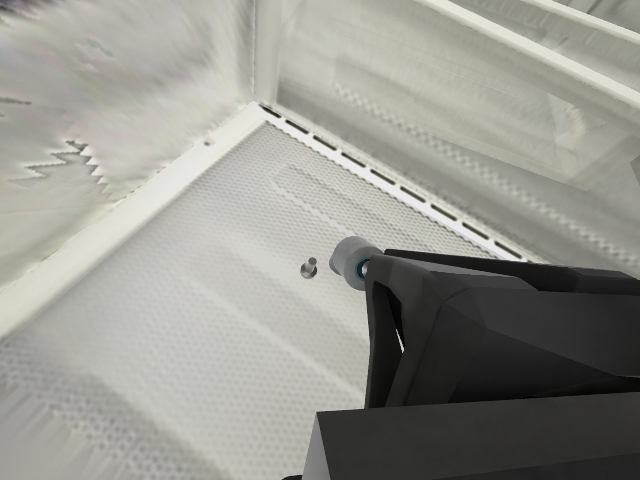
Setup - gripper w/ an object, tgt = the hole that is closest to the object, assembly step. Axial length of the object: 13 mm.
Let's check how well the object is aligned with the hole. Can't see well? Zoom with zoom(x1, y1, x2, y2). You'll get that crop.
zoom(320, 200, 420, 300)
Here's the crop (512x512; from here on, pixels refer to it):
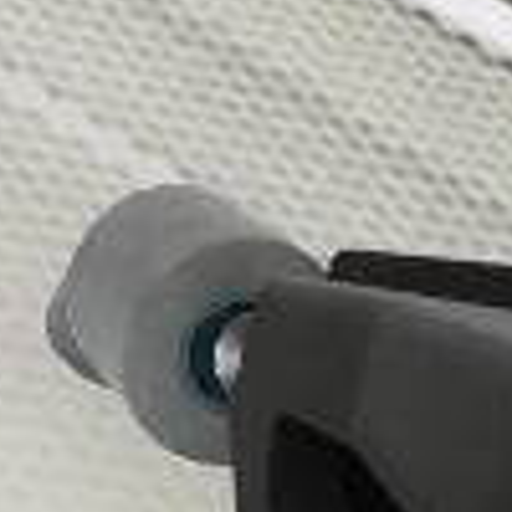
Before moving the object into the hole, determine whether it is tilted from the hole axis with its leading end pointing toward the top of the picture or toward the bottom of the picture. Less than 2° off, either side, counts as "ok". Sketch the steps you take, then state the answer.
Leading end at (250, 364)
10 mm back along its center line: (297, 349)
If it were straight, that would be at (292, 403)
The difference has a component of 49.0 px toward the top of the picture
At about 10.95 px/mm, that's 49.0 / 10.95 = 4.5 mm
Its tail end leans asin(4.5 / 10) = 27° that way, so its leading end points toward the bottom of the picture
Answer: Down
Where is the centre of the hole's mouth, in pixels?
(239, 354)
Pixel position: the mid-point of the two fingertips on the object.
(295, 333)
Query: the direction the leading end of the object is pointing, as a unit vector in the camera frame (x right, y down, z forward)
[-0.25, 0.22, 0.94]
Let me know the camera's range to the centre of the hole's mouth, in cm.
14.8 cm
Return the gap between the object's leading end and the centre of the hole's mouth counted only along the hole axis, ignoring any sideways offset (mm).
2.3 mm
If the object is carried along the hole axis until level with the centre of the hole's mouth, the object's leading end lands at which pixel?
(241, 355)
